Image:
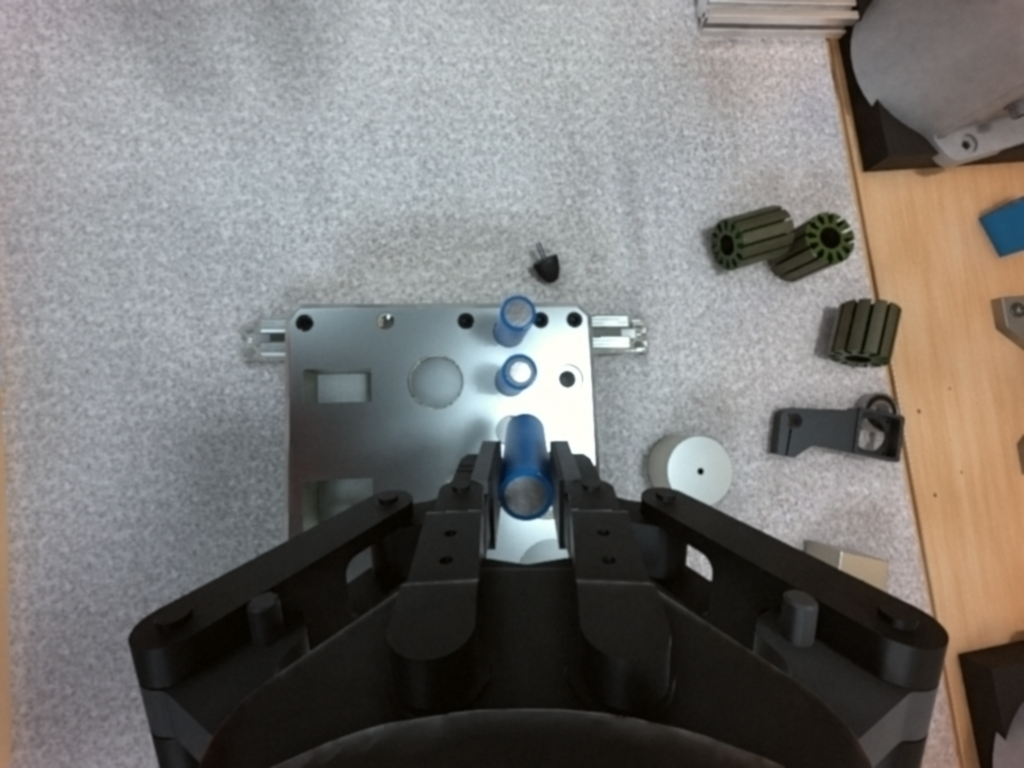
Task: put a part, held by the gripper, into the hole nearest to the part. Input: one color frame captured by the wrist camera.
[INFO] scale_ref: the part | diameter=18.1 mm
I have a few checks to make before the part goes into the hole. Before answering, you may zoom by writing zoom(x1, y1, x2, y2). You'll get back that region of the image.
zoom(440, 370, 610, 540)
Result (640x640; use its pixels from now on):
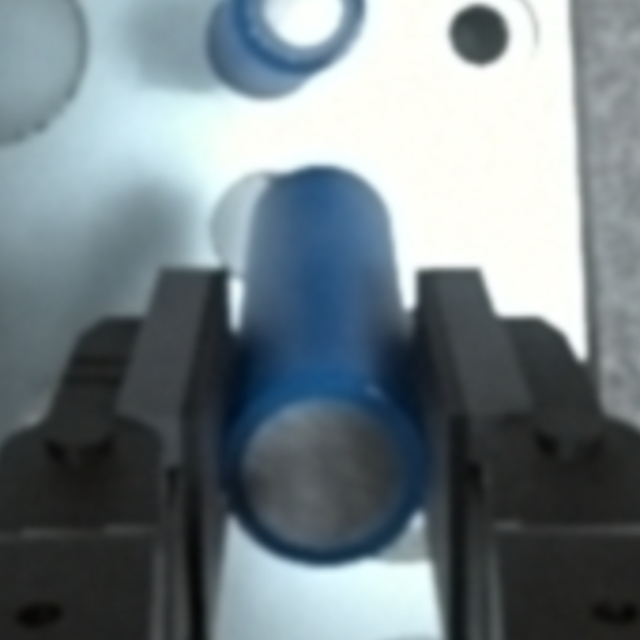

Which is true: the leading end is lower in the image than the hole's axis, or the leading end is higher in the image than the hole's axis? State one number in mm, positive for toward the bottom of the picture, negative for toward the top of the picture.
-0.9

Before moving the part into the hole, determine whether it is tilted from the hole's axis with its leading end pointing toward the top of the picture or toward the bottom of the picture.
Up

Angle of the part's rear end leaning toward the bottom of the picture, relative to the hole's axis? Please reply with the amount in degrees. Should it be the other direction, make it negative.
18
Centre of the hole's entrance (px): [273, 229]
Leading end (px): [322, 229]
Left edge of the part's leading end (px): [248, 226]
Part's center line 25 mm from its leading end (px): [322, 306]
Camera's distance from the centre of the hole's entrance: 26.1 cm
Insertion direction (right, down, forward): [-0.11, 0.09, 0.99]
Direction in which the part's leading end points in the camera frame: [0.03, -0.22, 0.97]

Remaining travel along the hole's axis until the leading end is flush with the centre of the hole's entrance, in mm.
Unclear from nearly end-on: about 46 to 74 mm. A side view would help.
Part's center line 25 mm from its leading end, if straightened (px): [353, 233]
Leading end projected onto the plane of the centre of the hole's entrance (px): [272, 224]
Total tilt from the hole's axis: 20°
